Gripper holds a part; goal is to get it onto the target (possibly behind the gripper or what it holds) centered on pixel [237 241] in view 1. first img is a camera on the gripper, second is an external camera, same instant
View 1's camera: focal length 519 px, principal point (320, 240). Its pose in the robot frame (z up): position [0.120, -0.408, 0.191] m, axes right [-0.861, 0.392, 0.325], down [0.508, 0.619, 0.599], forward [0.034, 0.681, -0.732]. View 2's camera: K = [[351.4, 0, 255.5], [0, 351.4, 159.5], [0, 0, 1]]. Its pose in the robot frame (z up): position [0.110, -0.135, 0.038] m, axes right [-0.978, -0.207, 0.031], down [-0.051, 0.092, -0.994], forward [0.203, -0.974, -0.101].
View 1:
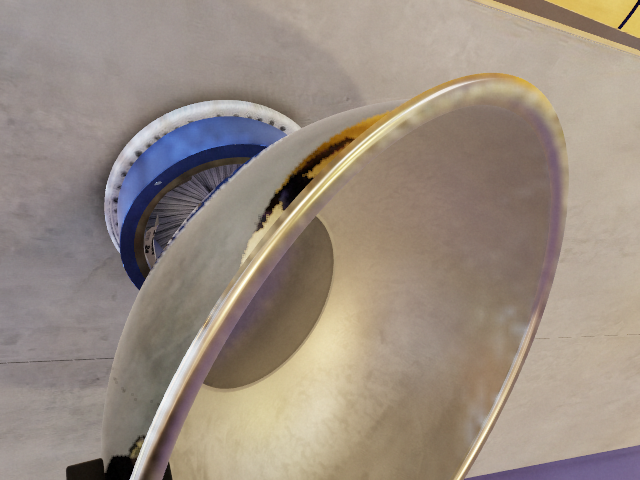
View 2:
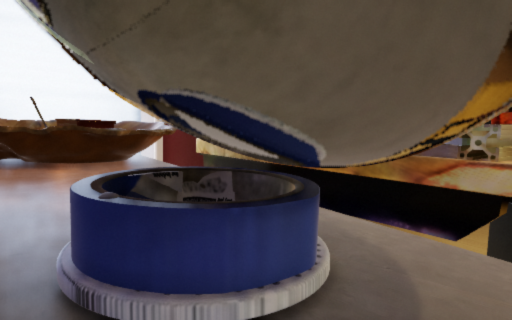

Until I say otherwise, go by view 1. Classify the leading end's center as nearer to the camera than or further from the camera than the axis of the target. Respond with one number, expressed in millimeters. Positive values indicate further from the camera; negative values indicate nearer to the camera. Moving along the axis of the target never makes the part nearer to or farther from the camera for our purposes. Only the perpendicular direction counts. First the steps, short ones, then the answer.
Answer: View 1: leading end at (264, 299), target at (237, 241)
View 2: leading end at (197, 104), target at (203, 180)
Let g be the gap along the axis, d the offset away from view 1's camera, and s the offset to the right in view 1
s ≈ 2.7 mm
In view 1 it looks 25.3 mm out along the axis: 0.64 g + 0.77 d - 0.01 s = 25.3
In view 2 it looks 28.1 mm out along the axis: 0.99 g - 0.13 d - 0.09 s = 28.1
Solving: g = 29.7 mm, d = 8.2 mm
Answer: 8.2
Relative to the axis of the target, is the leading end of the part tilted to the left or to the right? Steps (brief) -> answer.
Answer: Leading end at (264, 299)
50 mm back along its center line: (357, 360)
If it were straight, that would be at (301, 401)
The difference has a component of 67.2 px to the right
At about 2.95 px/mm, that's 67.2 / 2.95 = 22.8 mm
Its tail end leans asin(22.8 / 50) = 27° that way, so its leading end points to the left
Answer: left
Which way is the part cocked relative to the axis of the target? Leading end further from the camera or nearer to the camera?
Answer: further
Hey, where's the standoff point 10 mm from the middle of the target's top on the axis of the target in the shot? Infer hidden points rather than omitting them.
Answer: (242, 256)
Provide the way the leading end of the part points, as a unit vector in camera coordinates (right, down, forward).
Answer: [-0.71, -0.35, 0.61]
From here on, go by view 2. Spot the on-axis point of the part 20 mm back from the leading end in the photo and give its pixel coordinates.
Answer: (220, 54)
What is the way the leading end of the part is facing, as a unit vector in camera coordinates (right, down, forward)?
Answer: [-0.45, 0.85, 0.26]
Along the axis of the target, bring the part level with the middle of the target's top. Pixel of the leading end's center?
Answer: (196, 184)
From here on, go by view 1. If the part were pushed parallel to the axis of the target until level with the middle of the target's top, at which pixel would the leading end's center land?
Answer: (247, 253)
